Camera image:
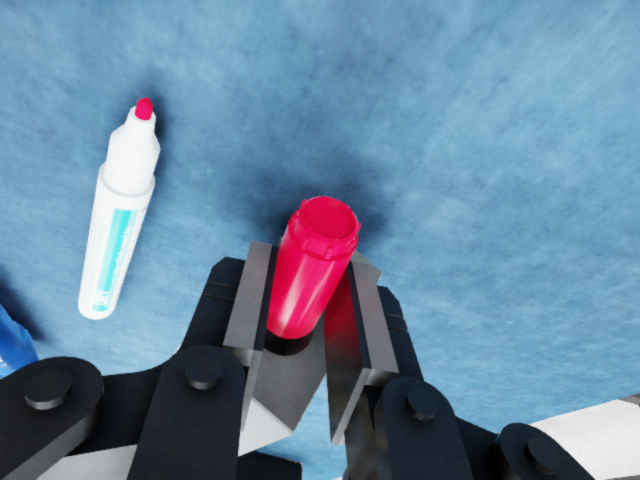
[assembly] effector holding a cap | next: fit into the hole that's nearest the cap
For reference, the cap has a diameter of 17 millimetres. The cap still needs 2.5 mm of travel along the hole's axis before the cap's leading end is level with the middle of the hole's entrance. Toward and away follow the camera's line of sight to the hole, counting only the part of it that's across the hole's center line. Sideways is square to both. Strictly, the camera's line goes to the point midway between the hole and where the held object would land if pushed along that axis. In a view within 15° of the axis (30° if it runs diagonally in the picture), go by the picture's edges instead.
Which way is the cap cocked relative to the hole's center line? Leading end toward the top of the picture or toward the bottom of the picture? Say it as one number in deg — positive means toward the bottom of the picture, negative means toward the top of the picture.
+12
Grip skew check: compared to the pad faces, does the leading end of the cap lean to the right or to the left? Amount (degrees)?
left, 1°
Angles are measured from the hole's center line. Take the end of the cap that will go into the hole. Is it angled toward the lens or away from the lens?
Away from the lens
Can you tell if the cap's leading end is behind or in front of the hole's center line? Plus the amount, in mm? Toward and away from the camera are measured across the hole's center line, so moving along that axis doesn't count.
behind, 1.8 mm
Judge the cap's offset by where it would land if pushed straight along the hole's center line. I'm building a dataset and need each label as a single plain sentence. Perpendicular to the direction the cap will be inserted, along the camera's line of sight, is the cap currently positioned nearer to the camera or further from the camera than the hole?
It is positioned further from the camera.
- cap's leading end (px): (289, 312)
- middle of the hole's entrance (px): (282, 320)
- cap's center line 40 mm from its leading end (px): (325, 228)
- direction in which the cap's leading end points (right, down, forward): [-0.26, 0.60, 0.76]
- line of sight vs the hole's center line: 34°
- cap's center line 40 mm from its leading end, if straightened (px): (366, 243)
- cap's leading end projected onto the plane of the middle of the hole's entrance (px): (285, 316)
